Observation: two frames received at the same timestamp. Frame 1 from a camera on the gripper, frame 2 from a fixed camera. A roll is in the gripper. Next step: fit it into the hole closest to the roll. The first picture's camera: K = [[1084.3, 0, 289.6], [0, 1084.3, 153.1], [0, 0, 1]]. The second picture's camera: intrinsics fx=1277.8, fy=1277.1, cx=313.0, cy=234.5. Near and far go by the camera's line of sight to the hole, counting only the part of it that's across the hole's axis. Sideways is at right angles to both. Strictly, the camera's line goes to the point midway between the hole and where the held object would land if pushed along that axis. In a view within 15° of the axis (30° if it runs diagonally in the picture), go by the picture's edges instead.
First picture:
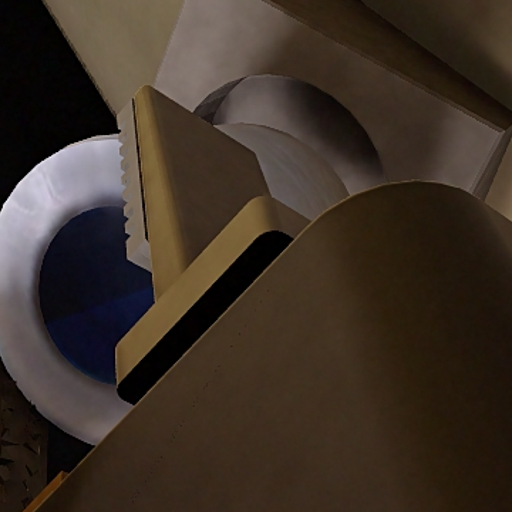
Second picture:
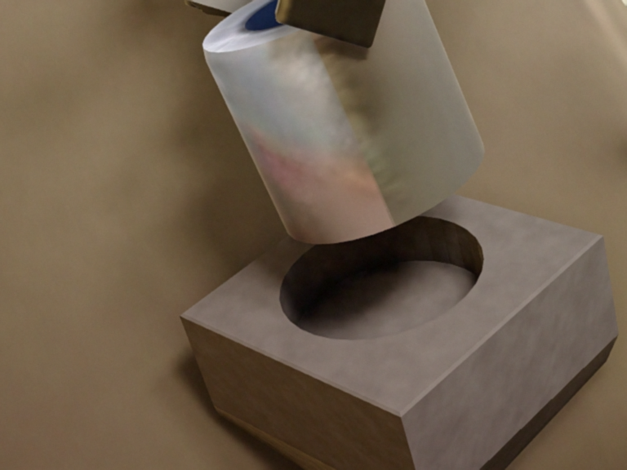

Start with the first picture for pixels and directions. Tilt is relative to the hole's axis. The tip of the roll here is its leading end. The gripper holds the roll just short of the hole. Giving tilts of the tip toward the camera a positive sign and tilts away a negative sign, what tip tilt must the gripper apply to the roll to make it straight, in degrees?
+9°
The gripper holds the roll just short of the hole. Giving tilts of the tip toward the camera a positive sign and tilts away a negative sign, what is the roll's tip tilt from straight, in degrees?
-9°
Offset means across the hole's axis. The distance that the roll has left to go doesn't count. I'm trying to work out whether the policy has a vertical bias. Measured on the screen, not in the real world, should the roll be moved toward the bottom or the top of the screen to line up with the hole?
Top
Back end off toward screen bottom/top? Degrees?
Toward screen top, 7°
